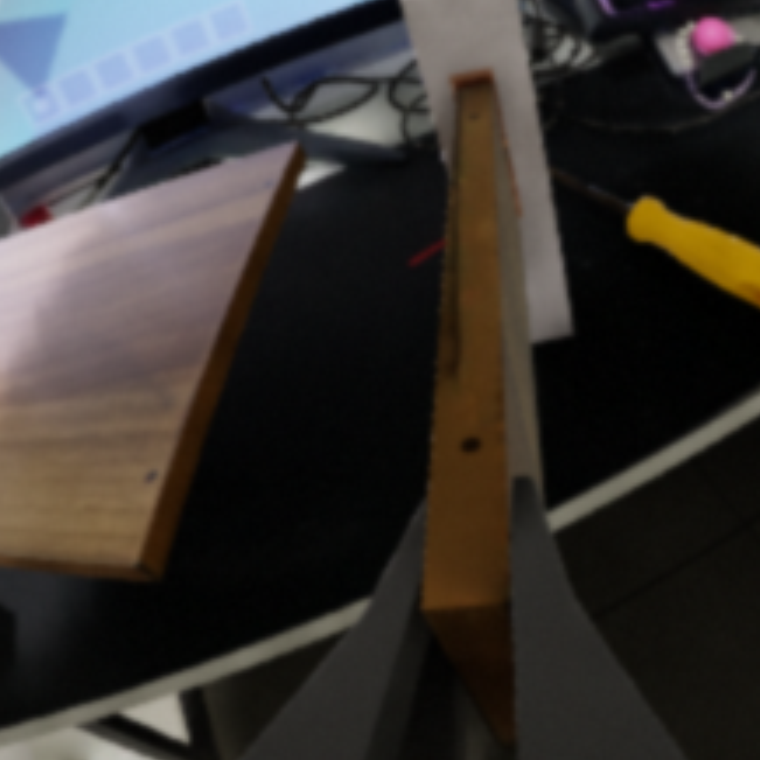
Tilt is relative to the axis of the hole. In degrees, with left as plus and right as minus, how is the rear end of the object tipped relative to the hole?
+4°
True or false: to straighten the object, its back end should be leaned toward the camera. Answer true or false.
false
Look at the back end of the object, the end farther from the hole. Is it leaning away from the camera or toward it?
Toward it
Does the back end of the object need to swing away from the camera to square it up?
Yes
